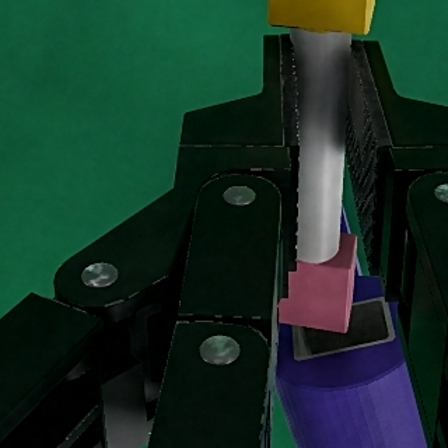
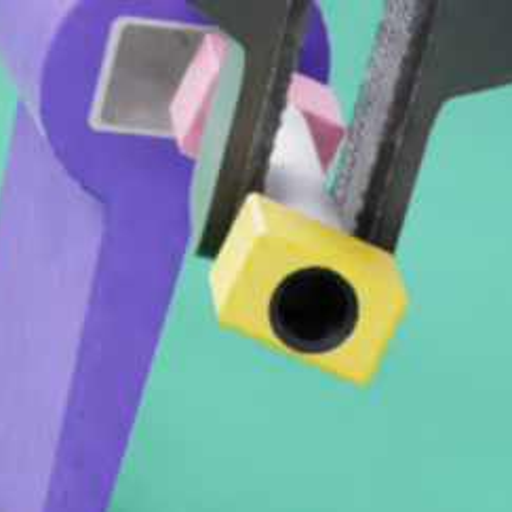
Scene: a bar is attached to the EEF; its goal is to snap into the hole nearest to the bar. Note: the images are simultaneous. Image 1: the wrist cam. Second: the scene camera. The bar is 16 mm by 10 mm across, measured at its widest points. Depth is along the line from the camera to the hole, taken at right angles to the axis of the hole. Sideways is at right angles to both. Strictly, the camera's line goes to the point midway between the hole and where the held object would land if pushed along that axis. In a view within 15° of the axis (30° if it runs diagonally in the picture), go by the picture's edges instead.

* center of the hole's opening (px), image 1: (341, 327)
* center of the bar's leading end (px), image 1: (310, 310)
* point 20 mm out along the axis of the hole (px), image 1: (318, 250)
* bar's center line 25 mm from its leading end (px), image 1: (313, 217)
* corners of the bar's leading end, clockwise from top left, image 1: (275, 286), (352, 298), (346, 335), (266, 322)
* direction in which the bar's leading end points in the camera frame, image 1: [0.02, 0.82, 0.57]
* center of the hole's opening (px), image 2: (187, 81)
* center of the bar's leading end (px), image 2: (251, 100)
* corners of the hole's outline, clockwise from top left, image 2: (123, 23), (276, 40), (250, 139), (98, 123)
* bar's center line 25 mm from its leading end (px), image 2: (268, 156)
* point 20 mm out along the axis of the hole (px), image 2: (238, 159)
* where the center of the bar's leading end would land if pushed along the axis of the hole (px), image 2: (232, 71)
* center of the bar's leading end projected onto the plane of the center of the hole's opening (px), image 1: (319, 338)

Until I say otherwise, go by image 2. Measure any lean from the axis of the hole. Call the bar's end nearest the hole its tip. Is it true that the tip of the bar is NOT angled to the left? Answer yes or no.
yes

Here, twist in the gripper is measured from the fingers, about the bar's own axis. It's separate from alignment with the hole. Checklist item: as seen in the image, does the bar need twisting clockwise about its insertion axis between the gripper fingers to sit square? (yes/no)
No

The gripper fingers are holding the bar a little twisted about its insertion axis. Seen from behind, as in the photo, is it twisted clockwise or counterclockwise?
Clockwise

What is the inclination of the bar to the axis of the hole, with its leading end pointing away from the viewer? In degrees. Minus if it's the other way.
17

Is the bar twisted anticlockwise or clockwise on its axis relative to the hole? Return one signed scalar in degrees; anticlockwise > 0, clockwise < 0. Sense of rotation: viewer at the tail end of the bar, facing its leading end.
-14

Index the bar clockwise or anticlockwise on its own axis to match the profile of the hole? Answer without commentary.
anticlockwise
